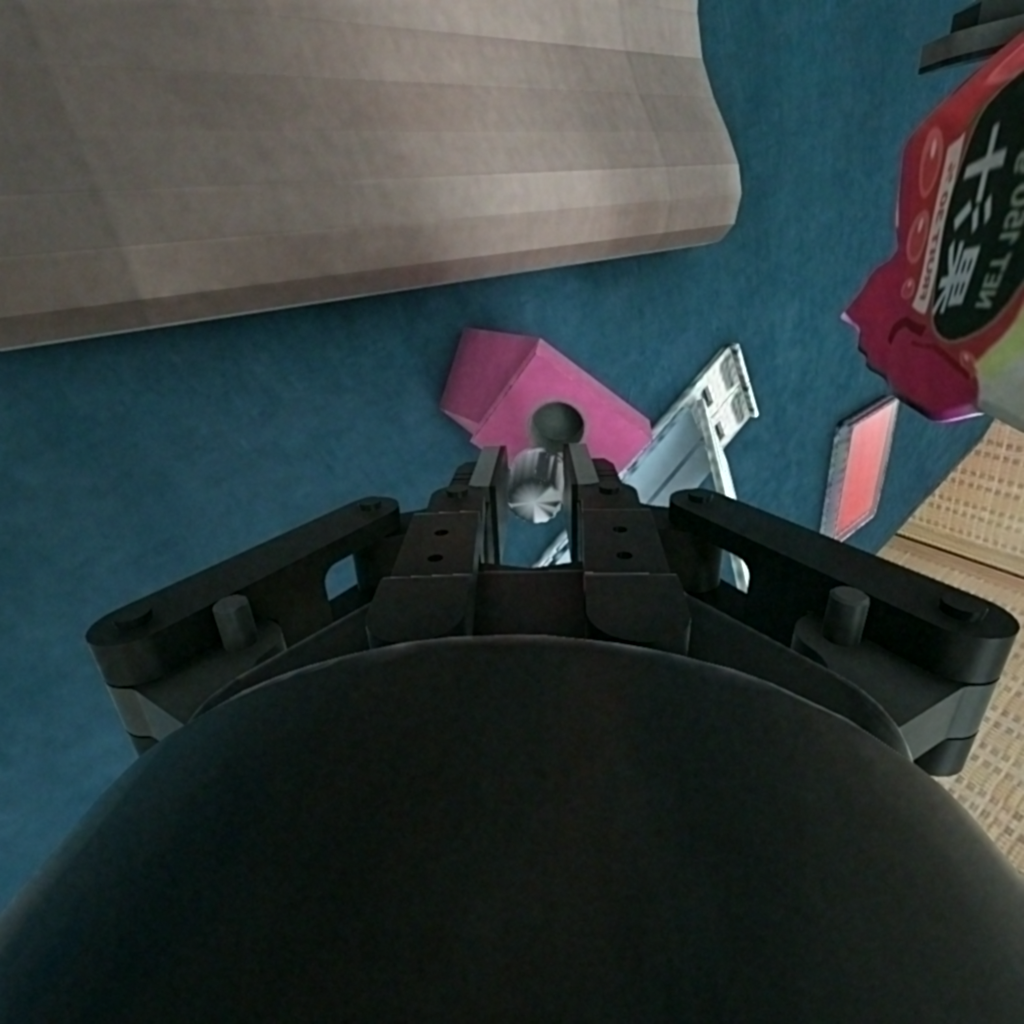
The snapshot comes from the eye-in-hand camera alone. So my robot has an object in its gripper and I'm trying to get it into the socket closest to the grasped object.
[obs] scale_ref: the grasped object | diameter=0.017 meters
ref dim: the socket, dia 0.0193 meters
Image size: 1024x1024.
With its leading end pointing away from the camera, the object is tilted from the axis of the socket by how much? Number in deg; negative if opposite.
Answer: -1
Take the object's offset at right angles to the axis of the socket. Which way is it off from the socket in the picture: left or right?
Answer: Left
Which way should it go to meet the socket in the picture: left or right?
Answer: Right
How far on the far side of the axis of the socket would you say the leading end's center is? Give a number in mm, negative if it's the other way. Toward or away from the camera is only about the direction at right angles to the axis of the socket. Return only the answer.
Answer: 2.6
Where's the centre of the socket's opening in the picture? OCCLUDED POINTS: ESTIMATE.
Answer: (556, 428)
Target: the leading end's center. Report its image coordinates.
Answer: (538, 470)
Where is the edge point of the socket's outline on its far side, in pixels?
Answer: (552, 452)
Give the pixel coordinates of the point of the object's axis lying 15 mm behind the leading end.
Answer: (534, 496)
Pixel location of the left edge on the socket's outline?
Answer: (529, 423)
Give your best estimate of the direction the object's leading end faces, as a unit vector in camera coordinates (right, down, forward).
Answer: [0.12, -0.56, 0.82]
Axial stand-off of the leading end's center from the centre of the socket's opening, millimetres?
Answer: 28.2 mm
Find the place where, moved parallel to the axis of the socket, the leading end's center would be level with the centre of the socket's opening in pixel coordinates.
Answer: (546, 433)
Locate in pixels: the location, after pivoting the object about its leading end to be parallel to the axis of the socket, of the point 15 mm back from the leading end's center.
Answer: (534, 495)
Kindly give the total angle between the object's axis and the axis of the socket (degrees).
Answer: 2°
